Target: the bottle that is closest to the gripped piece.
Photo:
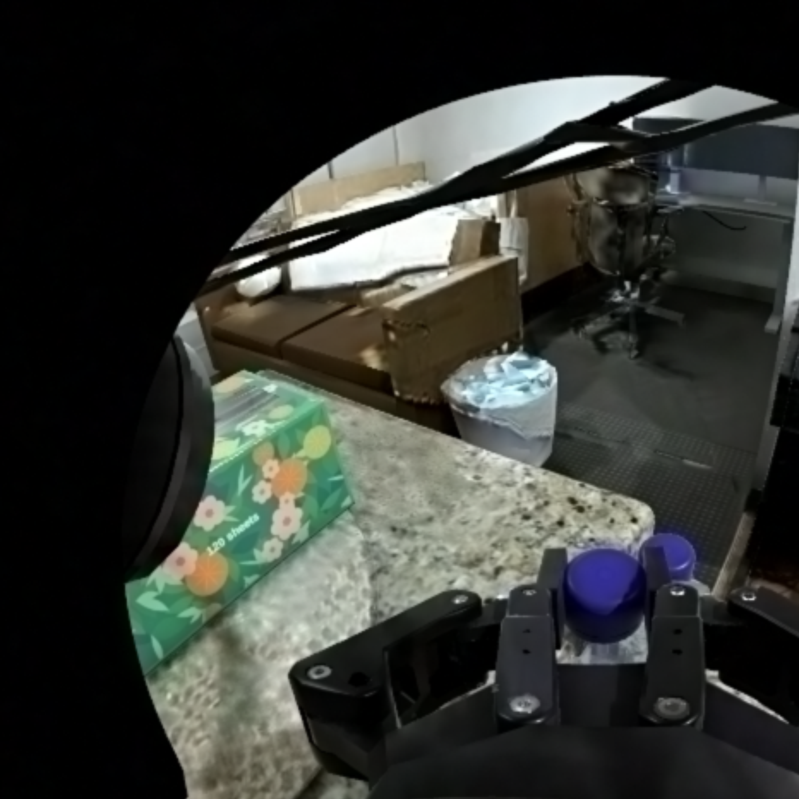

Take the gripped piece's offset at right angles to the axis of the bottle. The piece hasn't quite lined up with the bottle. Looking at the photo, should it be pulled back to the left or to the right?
It should be pulled back to the right.

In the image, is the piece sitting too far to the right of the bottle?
No

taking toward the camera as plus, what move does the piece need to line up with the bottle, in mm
-2.6 mm

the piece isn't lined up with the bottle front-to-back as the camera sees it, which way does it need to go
back, away from the camera

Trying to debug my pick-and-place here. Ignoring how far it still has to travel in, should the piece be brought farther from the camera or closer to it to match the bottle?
Farther
